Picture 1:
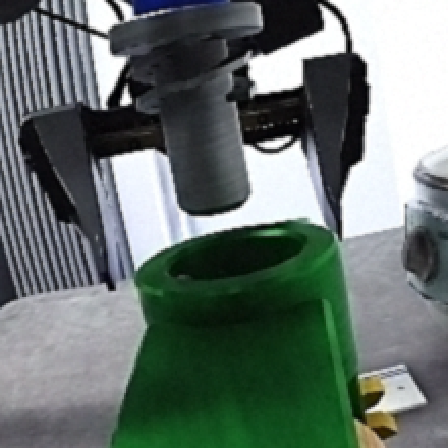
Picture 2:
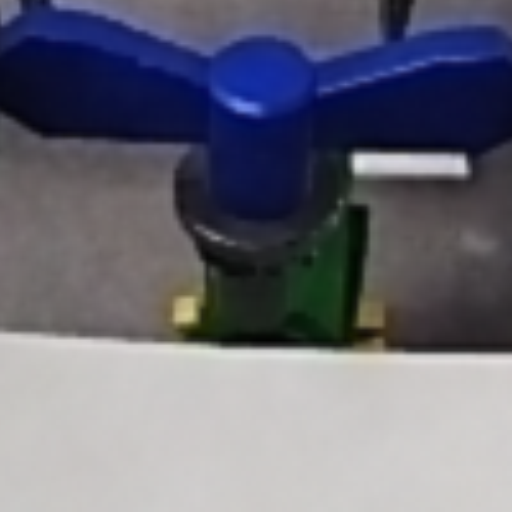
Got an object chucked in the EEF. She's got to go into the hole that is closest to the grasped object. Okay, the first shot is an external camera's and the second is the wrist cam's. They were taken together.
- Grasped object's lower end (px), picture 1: (216, 208)
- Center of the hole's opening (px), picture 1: (234, 252)
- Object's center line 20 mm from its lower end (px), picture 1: (193, 83)
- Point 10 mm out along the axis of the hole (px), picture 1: (220, 185)
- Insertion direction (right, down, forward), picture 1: [0.16, 0.98, 0.11]
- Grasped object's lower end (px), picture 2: (252, 307)
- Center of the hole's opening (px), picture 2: (263, 377)
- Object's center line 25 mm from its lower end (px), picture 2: (257, 206)
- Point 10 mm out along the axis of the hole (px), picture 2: (265, 341)
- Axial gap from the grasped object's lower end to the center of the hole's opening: 0.0048 m
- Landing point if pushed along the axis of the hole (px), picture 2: (251, 324)
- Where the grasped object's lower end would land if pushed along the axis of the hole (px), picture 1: (222, 236)

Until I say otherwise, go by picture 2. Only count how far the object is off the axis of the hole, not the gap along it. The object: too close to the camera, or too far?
Too far

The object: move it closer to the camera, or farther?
Closer

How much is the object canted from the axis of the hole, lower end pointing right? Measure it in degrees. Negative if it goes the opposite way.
0

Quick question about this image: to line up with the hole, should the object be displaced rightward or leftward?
It should be displaced rightward.

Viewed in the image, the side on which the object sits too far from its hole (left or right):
Left

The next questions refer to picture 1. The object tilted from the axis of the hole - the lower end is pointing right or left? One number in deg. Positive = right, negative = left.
0
